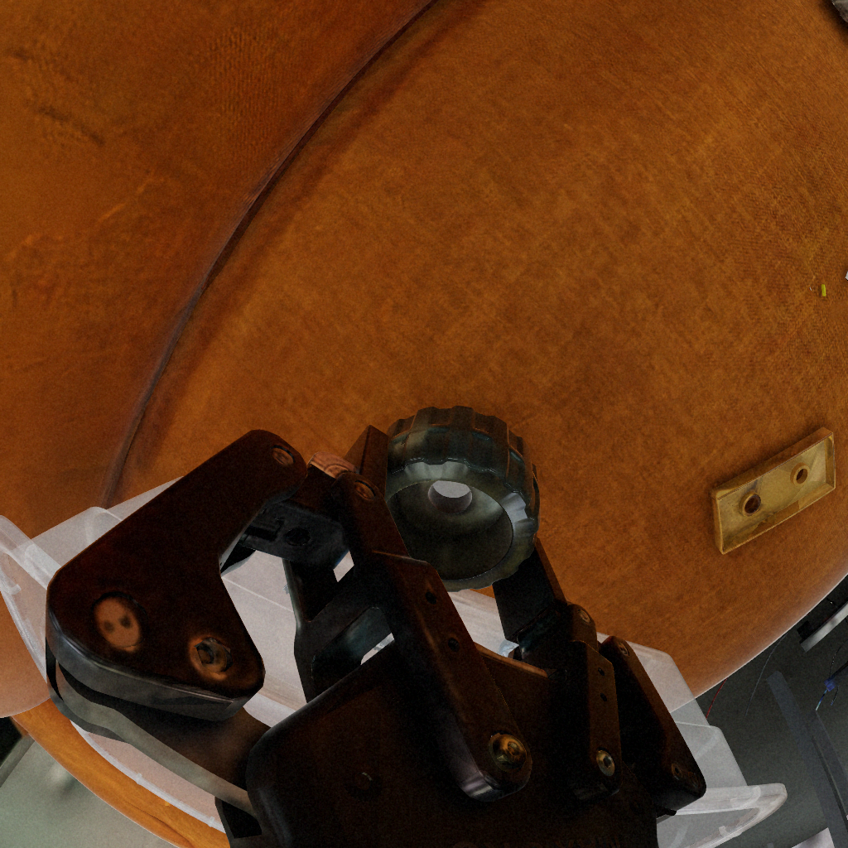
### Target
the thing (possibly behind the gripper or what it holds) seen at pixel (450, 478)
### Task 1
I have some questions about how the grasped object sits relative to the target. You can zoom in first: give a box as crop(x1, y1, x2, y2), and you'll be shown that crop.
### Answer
crop(330, 310, 620, 600)
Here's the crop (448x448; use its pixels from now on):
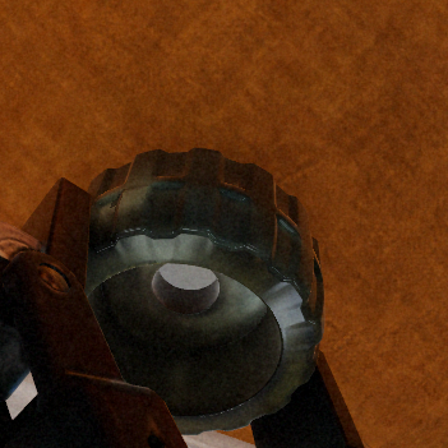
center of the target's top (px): (187, 260)
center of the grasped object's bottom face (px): (189, 262)
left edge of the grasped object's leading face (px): (62, 242)
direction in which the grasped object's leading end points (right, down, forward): [0.14, -0.47, 0.87]
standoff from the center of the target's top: 0.006 m
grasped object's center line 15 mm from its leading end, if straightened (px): (184, 294)
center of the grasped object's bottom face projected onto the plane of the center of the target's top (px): (191, 250)
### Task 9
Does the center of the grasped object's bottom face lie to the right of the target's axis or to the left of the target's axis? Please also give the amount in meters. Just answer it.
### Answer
0.001 m right
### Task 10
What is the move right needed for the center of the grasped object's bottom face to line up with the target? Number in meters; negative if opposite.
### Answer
-0.001
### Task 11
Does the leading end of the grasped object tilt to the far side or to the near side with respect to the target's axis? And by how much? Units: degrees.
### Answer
8.0° to the near side
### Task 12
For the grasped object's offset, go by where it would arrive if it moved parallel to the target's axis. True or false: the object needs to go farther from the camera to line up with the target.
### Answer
True
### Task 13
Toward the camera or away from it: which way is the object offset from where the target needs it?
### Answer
Toward
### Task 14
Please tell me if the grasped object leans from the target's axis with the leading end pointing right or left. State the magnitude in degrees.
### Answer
0.2° right
